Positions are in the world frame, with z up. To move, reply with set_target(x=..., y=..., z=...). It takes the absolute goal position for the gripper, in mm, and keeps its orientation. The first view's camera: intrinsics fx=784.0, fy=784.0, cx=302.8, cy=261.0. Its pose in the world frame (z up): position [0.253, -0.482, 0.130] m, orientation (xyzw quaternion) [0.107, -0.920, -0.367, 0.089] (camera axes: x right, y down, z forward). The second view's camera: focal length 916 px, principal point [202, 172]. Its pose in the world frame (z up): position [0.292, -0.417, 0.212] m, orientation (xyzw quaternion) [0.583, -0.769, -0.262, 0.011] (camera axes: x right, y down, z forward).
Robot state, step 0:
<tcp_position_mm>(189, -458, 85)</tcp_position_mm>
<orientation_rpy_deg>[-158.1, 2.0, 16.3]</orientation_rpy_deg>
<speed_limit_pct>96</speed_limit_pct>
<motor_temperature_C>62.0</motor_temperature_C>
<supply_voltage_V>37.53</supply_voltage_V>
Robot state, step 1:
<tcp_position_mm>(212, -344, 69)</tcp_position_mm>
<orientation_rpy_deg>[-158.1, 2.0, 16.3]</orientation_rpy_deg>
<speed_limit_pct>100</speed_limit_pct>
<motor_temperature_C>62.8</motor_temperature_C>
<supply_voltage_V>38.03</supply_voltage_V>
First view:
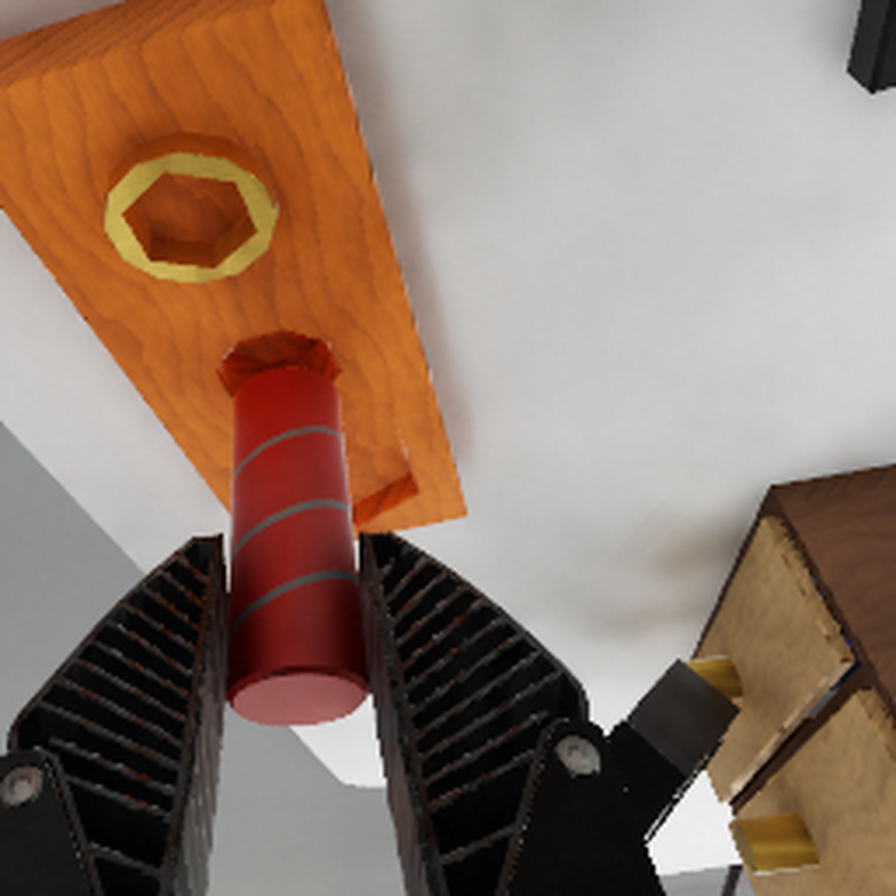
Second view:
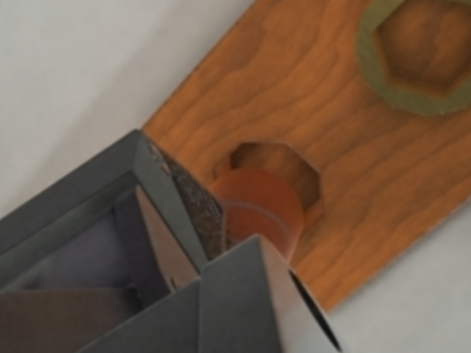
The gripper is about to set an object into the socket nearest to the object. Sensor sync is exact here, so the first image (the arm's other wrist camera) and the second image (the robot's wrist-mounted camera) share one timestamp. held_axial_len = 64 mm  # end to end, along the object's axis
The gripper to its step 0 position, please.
set_target(x=189, y=-458, z=85)
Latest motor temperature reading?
62.8 C
